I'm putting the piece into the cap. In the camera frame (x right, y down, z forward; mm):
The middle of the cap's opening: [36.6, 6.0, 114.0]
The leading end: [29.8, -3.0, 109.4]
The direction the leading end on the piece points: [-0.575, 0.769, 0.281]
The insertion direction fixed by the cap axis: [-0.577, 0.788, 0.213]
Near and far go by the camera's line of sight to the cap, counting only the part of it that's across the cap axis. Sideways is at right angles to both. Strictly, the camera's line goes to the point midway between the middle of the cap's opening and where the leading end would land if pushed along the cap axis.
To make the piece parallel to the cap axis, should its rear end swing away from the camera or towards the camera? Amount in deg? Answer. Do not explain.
Away, 4 deg
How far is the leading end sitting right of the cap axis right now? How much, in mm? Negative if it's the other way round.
-9.6
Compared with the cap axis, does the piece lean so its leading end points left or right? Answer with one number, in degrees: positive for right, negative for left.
-2
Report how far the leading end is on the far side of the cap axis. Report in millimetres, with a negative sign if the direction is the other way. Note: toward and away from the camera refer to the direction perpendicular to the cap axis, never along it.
-6.3
